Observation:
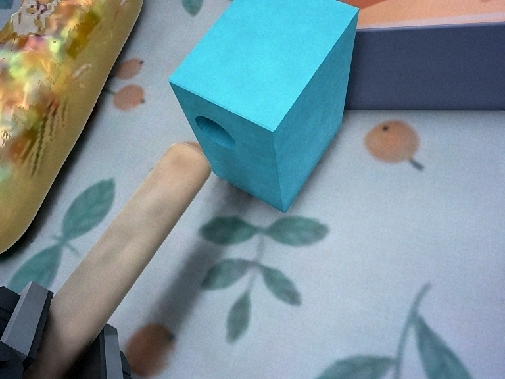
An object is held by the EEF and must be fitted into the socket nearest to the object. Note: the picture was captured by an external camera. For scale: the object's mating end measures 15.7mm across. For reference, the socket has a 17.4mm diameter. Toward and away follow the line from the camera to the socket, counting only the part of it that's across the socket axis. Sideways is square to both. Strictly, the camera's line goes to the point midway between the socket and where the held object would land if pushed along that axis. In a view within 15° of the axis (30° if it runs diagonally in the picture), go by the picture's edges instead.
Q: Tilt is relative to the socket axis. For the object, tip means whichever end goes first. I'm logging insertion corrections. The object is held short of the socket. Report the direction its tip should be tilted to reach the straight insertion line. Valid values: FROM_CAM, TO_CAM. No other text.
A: TO_CAM
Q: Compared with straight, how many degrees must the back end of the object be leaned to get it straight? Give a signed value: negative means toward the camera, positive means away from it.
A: +4°
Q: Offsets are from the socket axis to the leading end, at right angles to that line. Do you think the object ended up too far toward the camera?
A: Yes
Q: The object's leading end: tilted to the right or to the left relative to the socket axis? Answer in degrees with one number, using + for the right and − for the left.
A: 0
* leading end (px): (197, 151)
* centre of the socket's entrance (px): (215, 132)
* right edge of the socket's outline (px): (235, 147)
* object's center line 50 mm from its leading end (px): (98, 286)
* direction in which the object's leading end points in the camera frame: [0.51, -0.79, 0.33]
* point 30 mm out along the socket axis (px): (164, 200)
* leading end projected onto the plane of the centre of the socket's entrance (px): (217, 124)
